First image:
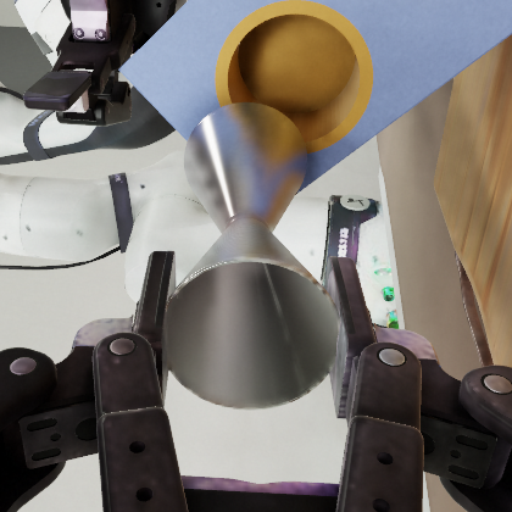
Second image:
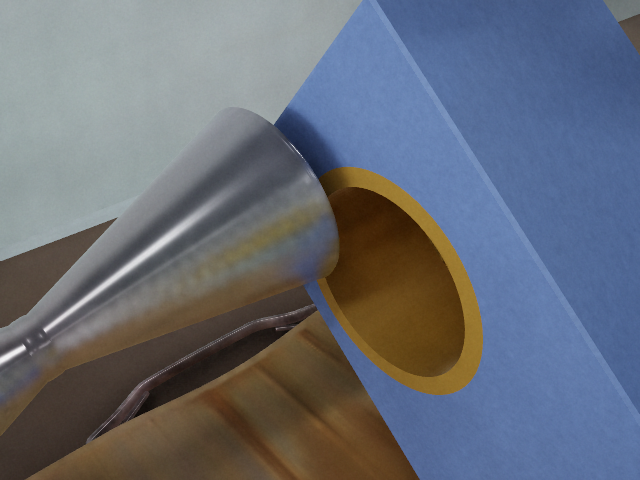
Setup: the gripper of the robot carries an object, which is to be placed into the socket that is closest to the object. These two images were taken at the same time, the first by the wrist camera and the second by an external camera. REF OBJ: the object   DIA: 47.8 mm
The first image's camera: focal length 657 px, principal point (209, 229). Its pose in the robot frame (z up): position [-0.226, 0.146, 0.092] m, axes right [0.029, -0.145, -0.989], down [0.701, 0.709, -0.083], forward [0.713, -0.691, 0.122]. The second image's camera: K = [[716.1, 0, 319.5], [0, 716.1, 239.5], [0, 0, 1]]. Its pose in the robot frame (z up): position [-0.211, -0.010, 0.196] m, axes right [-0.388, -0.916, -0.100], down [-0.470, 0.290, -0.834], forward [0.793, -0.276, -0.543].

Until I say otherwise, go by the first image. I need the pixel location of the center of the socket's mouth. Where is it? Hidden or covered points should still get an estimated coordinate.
(292, 81)

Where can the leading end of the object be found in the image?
(245, 162)

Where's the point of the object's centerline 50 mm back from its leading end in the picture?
(246, 216)

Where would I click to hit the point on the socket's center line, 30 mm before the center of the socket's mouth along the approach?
(289, 107)

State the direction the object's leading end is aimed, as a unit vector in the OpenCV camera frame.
[0.04, -0.44, 0.90]

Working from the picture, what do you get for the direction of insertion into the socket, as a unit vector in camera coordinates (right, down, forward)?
[0.15, -0.48, 0.87]

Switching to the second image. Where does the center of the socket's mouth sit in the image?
(383, 284)

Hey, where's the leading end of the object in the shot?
(271, 195)

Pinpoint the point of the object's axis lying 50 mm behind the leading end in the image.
(94, 310)

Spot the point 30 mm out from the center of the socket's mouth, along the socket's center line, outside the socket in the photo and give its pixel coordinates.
(281, 347)

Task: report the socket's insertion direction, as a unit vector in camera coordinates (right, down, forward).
[0.76, -0.41, 0.49]

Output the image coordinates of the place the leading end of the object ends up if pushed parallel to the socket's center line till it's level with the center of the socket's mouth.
(295, 184)

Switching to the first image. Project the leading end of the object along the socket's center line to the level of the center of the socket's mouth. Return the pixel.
(247, 154)

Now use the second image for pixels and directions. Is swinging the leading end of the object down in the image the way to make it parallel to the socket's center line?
yes

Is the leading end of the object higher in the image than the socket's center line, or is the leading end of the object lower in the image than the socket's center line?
higher

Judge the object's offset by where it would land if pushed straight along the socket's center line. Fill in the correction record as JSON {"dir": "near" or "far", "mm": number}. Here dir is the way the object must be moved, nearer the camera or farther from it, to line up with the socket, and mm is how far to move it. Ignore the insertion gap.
{"dir": "near", "mm": 14}

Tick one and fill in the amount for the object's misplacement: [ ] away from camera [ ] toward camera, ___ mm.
Away from camera, 14 mm

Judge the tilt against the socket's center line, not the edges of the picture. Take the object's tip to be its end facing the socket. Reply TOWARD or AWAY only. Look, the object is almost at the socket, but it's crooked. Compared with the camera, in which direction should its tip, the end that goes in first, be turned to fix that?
AWAY

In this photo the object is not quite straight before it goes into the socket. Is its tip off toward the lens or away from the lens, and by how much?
Toward the lens, 2°

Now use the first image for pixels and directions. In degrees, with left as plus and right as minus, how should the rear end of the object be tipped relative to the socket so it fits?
+6°
